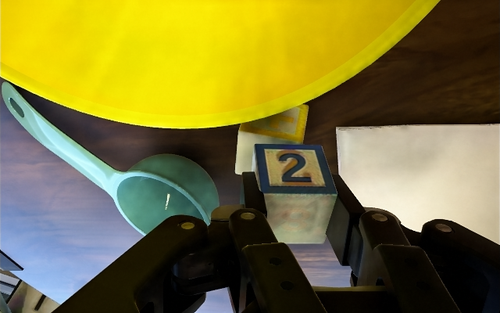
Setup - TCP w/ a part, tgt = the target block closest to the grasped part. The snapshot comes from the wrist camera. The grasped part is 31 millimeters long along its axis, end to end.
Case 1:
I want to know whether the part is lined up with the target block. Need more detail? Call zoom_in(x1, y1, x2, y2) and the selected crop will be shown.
zoom_in(200, 70, 400, 270)
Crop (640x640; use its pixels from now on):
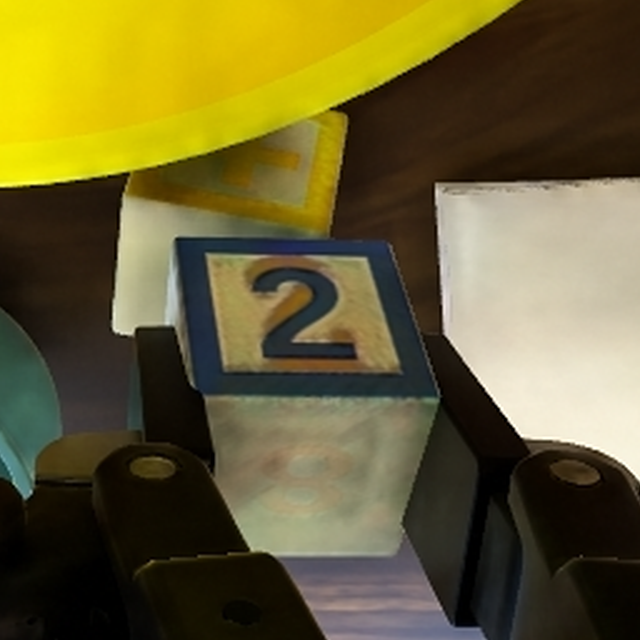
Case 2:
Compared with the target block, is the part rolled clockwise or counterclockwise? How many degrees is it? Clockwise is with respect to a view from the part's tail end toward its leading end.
1 degree counterclockwise
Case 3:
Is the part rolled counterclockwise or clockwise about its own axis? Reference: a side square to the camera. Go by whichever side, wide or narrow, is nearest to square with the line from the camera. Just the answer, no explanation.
clockwise
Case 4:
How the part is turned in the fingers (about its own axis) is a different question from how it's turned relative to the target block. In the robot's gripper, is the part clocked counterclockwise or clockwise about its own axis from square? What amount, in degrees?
1 degree counterclockwise
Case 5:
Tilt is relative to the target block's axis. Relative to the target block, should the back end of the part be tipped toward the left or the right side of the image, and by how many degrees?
Toward the left side, 14 degrees
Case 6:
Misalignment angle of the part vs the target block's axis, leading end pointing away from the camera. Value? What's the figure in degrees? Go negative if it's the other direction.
6
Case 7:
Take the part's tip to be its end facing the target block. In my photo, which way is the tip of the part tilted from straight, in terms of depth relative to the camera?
Away from the camera
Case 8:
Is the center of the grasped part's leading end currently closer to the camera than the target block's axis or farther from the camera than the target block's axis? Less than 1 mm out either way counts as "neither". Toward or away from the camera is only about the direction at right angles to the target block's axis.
closer
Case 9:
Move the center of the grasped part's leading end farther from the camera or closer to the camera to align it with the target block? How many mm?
2 mm farther
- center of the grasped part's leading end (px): (269, 318)
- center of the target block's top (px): (212, 287)
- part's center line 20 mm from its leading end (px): (288, 421)
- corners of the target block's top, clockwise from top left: (119, 193), (330, 232), (297, 372), (109, 335)
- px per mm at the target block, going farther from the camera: 4.8
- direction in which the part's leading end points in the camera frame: [-0.06, -0.64, 0.76]
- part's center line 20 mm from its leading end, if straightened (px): (249, 427)
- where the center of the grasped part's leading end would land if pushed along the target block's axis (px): (274, 288)
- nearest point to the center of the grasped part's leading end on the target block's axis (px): (206, 316)
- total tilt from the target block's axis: 15 degrees
